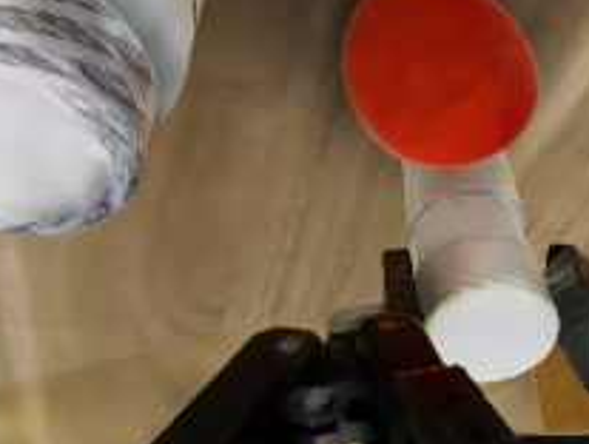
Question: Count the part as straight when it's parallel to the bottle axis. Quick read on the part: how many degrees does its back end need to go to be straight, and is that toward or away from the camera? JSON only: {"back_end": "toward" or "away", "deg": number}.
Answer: {"back_end": "away", "deg": 13}
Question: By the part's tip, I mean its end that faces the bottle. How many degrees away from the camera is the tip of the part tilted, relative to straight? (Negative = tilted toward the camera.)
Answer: 13°
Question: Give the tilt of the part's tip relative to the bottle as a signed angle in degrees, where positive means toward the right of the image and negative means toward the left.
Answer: -3°
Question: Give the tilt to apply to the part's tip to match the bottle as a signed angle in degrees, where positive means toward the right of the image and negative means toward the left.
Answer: +3°
